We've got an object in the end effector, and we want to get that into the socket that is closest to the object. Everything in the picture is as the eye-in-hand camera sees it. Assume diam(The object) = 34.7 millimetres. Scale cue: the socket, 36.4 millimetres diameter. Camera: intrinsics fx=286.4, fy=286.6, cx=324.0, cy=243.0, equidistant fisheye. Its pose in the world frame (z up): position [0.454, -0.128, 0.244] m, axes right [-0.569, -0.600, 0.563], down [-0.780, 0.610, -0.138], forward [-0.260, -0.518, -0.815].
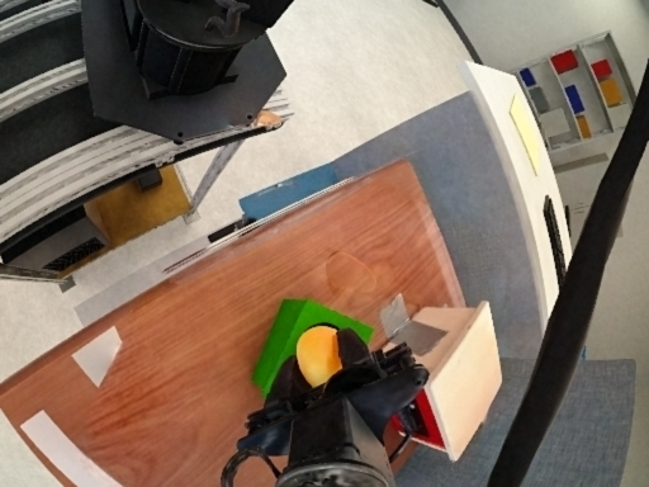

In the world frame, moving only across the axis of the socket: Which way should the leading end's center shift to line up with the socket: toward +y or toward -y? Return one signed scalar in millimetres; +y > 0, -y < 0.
-1.4
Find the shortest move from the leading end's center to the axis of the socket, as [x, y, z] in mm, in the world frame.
[-0.8, -1.4, 0.9]
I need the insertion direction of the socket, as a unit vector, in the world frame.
[-0.44, -0.32, -0.84]
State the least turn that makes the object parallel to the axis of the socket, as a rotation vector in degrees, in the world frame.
[12, 10, -10]
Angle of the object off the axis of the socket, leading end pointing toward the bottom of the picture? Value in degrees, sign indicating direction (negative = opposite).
-19
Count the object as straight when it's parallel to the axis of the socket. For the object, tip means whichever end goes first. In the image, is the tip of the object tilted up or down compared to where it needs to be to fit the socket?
up
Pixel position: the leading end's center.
(322, 348)
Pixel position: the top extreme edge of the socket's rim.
(324, 322)
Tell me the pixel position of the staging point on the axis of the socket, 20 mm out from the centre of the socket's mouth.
(325, 349)
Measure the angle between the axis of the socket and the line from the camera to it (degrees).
6°
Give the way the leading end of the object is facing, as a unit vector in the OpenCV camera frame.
[0.00, -0.06, 1.00]
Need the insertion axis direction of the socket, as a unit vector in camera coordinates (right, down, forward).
[-0.03, 0.27, 0.96]
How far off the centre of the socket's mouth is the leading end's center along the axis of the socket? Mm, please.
Hard to tell when looking along the axis: about 7 to 29 mm. A side view would help.
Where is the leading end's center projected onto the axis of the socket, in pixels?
(324, 348)
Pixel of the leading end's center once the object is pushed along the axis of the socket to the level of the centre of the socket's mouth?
(321, 347)
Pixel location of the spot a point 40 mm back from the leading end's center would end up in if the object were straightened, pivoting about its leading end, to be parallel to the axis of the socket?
(323, 355)
